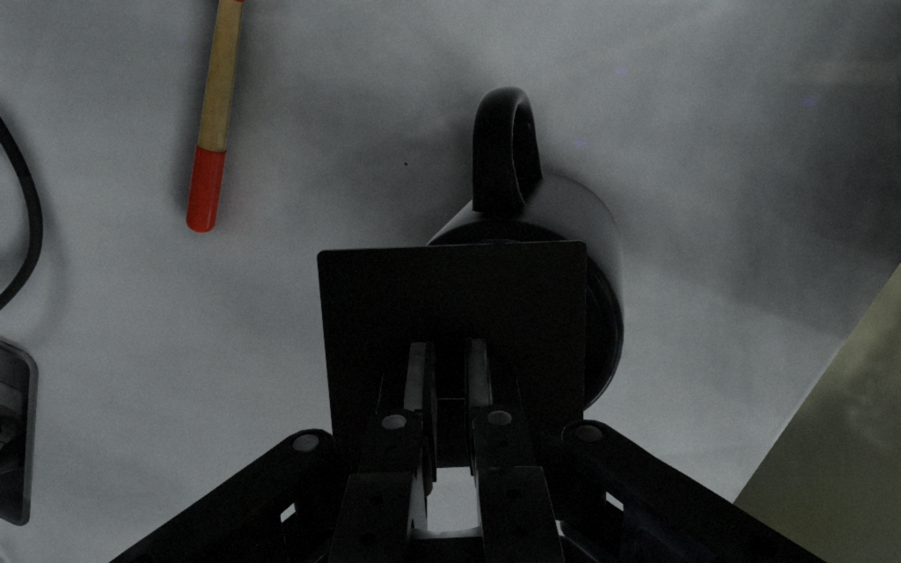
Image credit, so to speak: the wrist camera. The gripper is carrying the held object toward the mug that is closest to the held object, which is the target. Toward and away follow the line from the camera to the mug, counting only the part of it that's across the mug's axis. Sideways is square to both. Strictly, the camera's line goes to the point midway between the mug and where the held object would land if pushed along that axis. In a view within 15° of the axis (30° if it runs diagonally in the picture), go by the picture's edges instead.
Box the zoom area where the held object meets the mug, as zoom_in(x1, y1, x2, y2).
zoom_in(250, 3, 810, 563)
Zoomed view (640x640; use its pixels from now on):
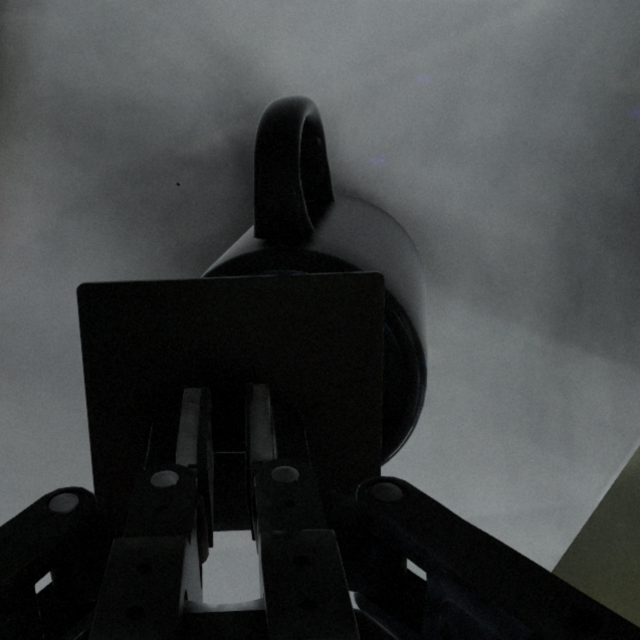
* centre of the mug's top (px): (288,379)
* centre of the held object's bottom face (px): (235,418)
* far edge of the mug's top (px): (241,476)
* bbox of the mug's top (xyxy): [166, 257, 420, 490]
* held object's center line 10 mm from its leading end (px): (236,433)
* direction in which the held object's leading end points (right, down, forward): [-0.02, -0.25, 0.97]
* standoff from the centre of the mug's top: 35.6 mm
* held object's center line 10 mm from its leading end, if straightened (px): (225,436)
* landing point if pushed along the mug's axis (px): (262,365)

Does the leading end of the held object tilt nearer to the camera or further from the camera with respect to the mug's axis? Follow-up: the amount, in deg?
12° further

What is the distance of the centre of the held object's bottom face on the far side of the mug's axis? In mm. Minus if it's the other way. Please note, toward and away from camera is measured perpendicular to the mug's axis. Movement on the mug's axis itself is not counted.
-0.6

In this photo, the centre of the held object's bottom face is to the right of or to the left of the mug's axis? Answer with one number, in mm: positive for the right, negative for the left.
-9.1

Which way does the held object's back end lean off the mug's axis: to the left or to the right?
right

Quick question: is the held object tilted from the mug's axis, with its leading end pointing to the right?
no
